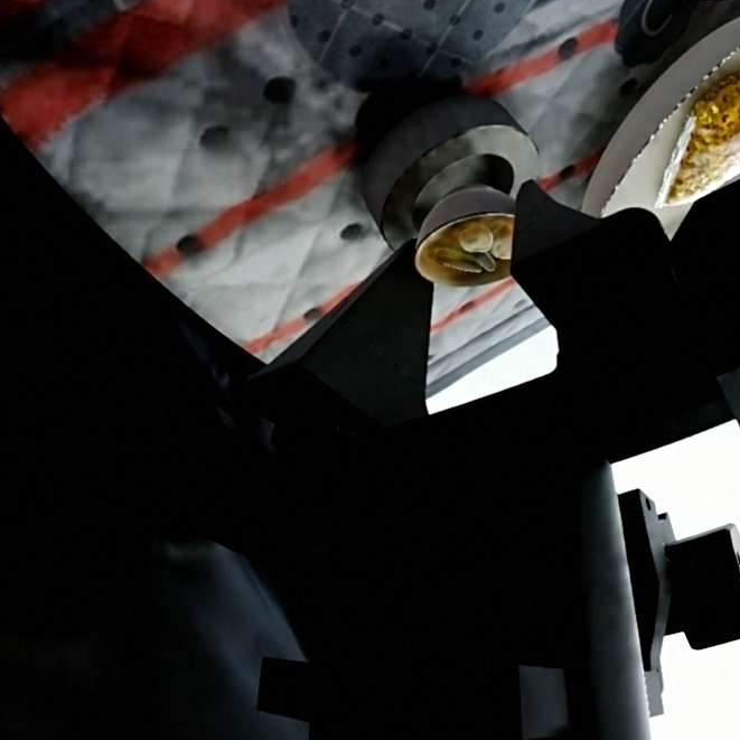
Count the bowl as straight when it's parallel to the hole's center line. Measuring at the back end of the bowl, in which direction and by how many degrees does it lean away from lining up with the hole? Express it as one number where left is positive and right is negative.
+18°
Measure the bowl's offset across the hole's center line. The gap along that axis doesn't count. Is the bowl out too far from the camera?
No
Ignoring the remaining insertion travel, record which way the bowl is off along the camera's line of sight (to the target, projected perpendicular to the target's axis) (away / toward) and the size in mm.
Toward, 2.4 mm
